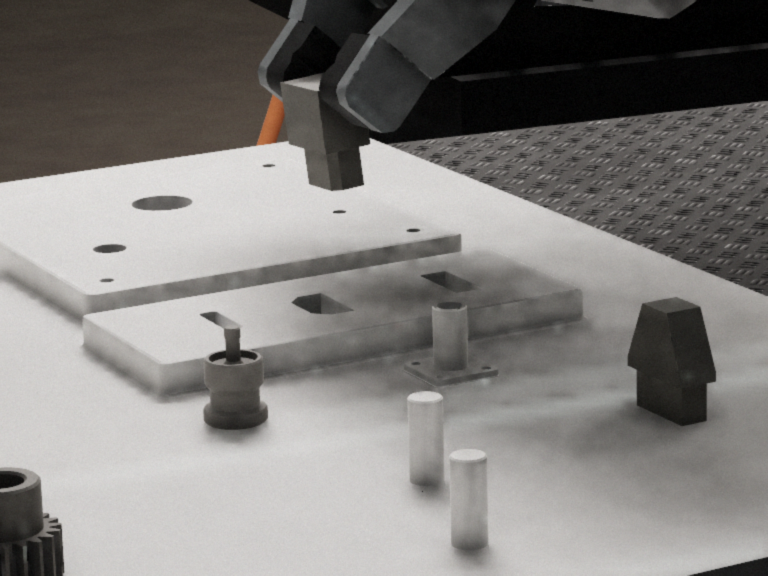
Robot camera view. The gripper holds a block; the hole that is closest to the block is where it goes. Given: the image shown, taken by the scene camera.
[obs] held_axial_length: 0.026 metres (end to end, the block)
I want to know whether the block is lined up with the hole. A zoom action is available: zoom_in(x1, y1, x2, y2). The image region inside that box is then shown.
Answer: zoom_in(180, 50, 470, 340)
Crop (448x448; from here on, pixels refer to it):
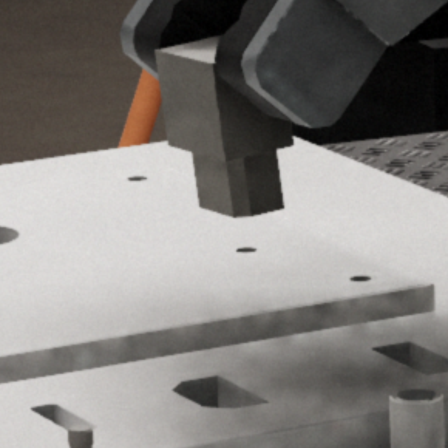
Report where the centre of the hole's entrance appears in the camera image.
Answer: (216, 393)
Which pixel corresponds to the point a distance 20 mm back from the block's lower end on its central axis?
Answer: (222, 84)
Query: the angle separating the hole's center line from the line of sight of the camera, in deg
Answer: 73.9°
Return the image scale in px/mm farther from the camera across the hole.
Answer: 1.7
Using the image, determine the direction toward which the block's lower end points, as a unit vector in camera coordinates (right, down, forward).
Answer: [0.13, 0.96, 0.25]
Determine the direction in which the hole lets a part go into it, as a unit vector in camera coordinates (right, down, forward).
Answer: [0.03, 0.96, 0.27]
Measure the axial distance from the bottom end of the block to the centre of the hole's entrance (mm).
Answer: 30.9 mm
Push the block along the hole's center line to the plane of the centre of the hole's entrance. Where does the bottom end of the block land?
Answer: (245, 392)
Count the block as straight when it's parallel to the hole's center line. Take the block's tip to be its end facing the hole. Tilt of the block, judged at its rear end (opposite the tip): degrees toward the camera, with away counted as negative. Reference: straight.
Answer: -1.6°
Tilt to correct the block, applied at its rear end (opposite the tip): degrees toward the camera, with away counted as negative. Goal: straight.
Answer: 1.6°
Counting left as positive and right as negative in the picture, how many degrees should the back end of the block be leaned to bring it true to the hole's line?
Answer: -5.7°
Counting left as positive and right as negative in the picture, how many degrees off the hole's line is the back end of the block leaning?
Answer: 5.7°
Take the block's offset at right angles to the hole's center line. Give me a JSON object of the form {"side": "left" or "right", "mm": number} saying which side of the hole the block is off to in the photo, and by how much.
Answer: {"side": "right", "mm": 4.7}
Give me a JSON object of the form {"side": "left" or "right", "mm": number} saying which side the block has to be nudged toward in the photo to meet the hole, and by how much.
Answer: {"side": "left", "mm": 4.7}
